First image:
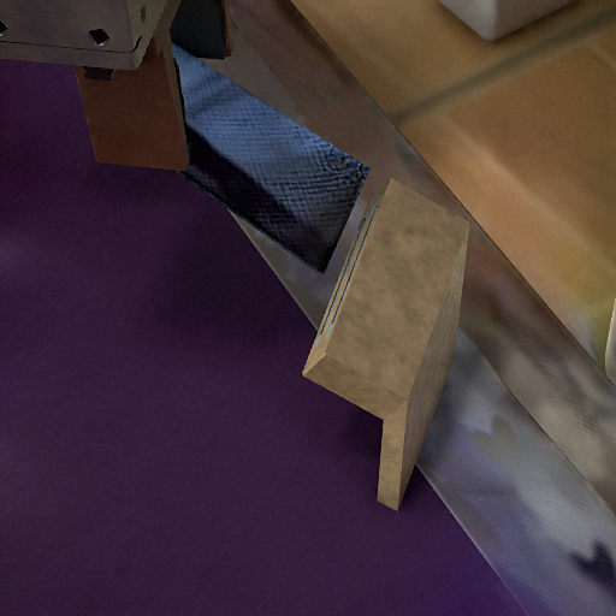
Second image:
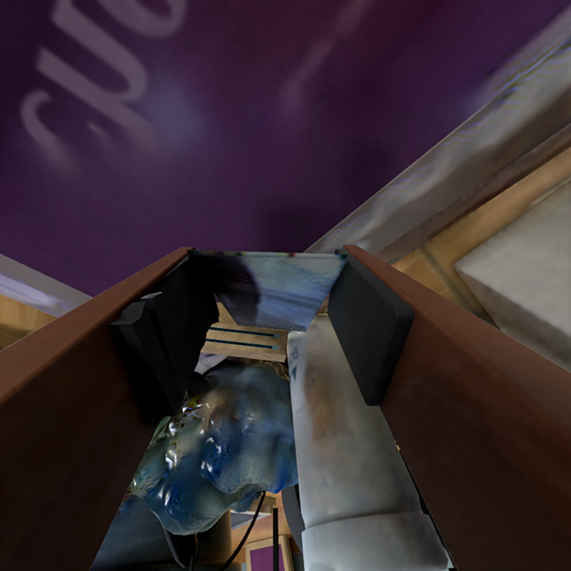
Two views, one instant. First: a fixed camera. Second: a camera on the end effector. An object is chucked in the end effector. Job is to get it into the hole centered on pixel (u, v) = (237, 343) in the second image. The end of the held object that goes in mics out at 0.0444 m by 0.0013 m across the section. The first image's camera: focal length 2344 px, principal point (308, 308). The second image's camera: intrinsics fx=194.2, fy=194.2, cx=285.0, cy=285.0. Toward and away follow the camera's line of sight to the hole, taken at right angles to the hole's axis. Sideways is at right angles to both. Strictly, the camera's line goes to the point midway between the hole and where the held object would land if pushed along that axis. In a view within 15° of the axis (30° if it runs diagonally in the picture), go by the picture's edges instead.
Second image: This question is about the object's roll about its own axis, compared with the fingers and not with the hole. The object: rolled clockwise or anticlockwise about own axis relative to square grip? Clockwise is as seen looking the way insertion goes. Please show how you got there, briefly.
Across its leading end, its midline runs from (238, 325) to (305, 331)
Square in the fingers, that would run from (237, 329) to (305, 327)
So it's rolled about 7° clockwise
=> clockwise
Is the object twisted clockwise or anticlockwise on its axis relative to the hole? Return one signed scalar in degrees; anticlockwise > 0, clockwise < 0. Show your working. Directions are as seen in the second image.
Across its leading end, its midline runs from (238, 325) to (305, 331)
Matched to the hole, that would run from (238, 324) to (305, 332)
So it's rolled about 2° anticlockwise
=> 2
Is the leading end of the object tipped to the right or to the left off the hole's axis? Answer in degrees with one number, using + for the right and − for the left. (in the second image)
2
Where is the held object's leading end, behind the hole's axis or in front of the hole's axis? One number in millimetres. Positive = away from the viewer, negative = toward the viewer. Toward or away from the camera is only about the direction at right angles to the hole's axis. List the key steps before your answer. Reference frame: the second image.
The second image: leading end at (271, 328), hole at (237, 343)
The first image: leading end at (348, 222), hole at (354, 264)
Let g be the gap along the axis, d the offset away from the second image's camera, and s the offset to the right in the second image
s ≈ 23.5 mm
In the second image it looks -5.7 mm out along the axis: 0.29 g + 0.91 d - 0.29 s = -5.7
In the first image it looks 7.8 mm out along the axis: 0.98 g + 0.09 d + 0.19 s = 7.8
Solving: g = 3.4 mm, d = 0.1 mm
=> 0.1
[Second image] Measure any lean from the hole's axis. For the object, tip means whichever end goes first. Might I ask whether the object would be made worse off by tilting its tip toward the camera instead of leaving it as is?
No
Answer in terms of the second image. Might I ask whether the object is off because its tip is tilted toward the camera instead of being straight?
No
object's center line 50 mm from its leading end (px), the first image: (212, 131)
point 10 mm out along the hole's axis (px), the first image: (325, 247)
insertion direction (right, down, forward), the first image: [0.86, 0.48, 0.20]
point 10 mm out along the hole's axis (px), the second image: (234, 339)
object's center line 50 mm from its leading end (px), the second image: (270, 303)
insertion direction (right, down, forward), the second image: [-0.04, 0.50, 0.87]
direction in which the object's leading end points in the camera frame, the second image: [-0.05, 0.41, 0.91]
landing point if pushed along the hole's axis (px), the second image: (272, 329)
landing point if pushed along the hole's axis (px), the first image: (358, 227)
